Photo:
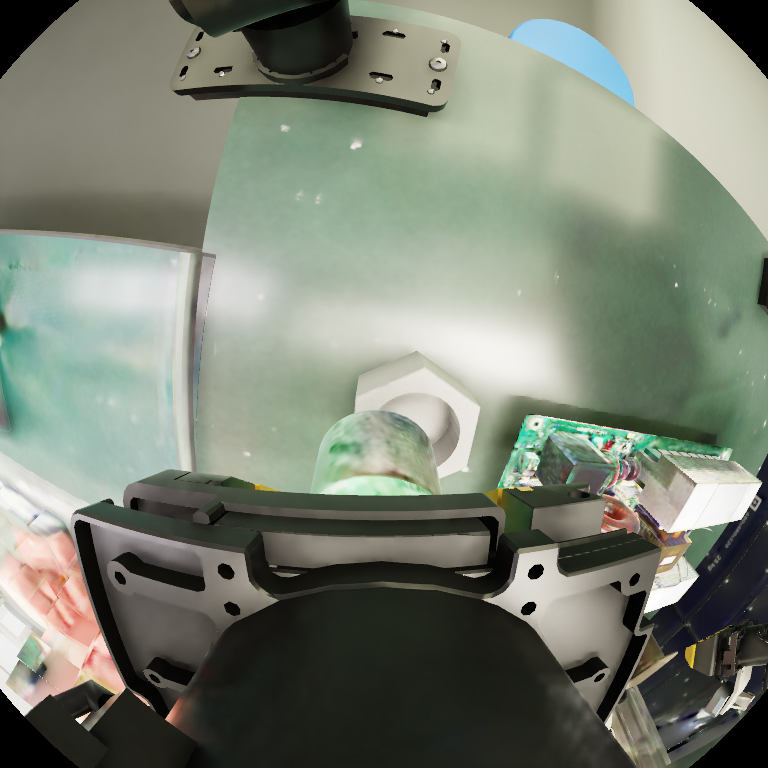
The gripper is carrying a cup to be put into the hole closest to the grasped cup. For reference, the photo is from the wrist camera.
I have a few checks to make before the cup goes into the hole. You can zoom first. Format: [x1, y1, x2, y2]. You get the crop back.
[210, 310, 540, 640]
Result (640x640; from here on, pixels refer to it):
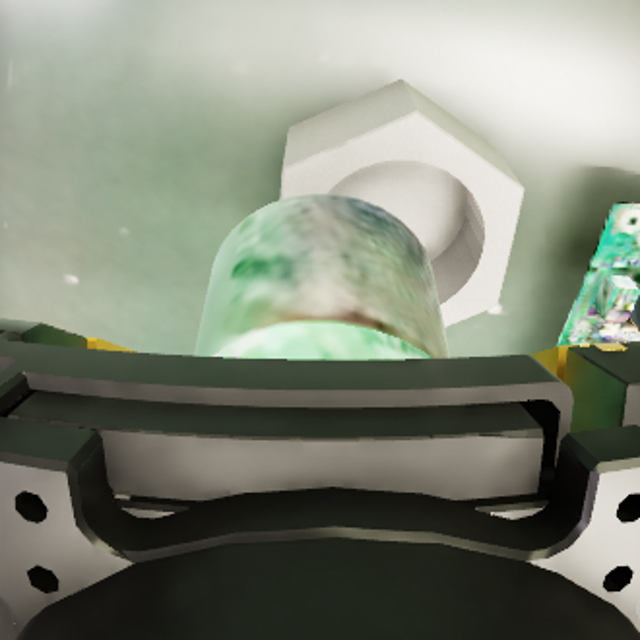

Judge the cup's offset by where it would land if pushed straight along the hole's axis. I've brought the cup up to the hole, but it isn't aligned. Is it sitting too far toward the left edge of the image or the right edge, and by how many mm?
The left edge, 23.0 mm

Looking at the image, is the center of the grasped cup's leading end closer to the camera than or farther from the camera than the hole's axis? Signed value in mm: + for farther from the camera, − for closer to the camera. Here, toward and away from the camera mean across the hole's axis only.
-14.3

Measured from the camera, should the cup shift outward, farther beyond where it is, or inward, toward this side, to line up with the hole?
Outward

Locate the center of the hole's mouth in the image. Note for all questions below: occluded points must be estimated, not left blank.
(397, 243)

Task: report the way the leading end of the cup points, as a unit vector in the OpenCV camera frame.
[-0.02, -0.36, 0.93]

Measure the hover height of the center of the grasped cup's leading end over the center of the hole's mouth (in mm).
47.0 mm

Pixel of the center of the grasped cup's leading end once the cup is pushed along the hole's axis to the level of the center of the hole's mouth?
(322, 213)

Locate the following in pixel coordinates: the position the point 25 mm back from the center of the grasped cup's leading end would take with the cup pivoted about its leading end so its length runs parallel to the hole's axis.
(322, 350)
